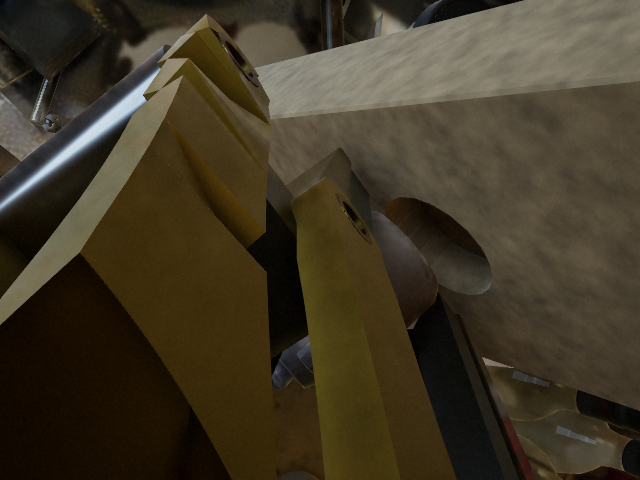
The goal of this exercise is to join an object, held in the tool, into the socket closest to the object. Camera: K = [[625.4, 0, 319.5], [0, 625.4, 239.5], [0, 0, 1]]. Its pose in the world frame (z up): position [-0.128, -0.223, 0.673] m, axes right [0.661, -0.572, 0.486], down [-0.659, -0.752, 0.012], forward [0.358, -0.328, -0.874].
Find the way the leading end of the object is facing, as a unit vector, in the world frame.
[0.98, 0.00, 0.19]
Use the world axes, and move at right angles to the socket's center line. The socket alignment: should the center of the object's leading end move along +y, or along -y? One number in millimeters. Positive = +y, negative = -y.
-5.9
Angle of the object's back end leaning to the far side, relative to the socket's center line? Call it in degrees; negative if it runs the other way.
10
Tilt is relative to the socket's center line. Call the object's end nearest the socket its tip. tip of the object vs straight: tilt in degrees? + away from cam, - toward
-10°
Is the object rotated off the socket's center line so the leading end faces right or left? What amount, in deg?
5° right
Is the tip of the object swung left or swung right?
It's swung right.
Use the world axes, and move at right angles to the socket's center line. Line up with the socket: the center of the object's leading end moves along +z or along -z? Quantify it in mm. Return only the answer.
2.5 mm +z
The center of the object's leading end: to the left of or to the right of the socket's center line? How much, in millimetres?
6.4 mm left
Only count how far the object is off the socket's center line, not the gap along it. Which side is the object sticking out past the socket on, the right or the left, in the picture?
left
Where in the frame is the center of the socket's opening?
x=435, y=247
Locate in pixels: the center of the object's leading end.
x=395, y=248
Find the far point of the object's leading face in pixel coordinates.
x=386, y=261
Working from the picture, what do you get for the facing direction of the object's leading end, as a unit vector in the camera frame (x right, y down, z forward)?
[0.74, -0.65, 0.19]
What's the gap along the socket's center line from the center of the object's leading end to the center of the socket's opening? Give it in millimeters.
7.2 mm
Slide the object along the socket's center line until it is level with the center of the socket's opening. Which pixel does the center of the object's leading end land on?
x=415, y=227
